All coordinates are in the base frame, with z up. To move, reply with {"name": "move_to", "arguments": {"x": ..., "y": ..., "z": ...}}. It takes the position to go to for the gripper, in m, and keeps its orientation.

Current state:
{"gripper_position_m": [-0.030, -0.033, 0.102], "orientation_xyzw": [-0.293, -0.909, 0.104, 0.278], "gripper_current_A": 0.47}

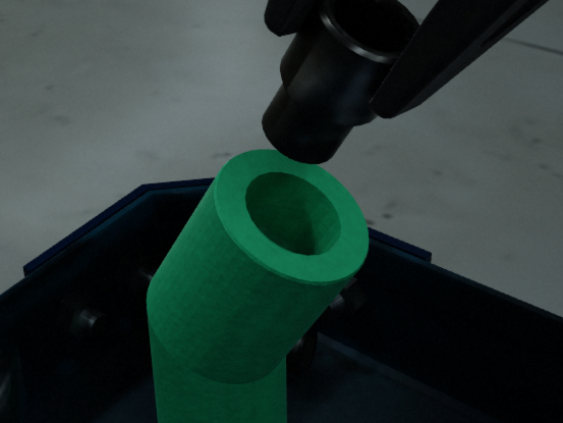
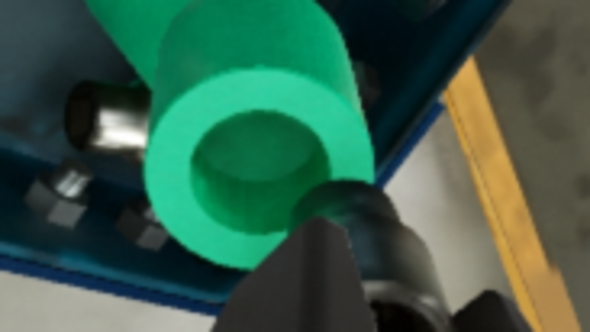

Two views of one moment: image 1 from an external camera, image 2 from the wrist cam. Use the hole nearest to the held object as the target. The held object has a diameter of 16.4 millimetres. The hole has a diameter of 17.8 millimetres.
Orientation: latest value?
[-0.293, -0.909, 0.104, 0.278]
